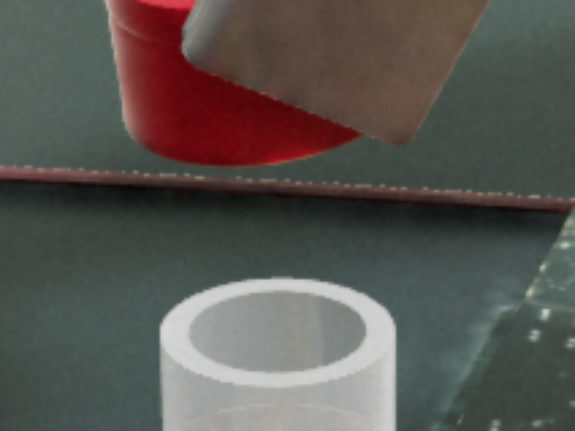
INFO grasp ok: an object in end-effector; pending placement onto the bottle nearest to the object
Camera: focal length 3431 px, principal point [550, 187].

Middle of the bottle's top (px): [277, 330]
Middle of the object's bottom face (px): [268, 98]
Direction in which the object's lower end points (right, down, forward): [0.10, 0.88, 0.46]
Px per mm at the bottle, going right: 9.4

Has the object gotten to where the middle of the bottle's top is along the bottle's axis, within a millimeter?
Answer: No
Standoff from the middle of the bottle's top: 24.9 mm
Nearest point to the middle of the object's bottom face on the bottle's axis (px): [275, 117]
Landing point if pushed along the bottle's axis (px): [271, 310]

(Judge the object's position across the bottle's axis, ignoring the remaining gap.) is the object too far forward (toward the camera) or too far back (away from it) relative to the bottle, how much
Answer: too far back, 4.8 mm

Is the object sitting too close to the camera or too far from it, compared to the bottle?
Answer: Too far

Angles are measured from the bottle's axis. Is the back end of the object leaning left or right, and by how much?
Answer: Left, 7°

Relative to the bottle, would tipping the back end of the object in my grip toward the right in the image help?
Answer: Yes
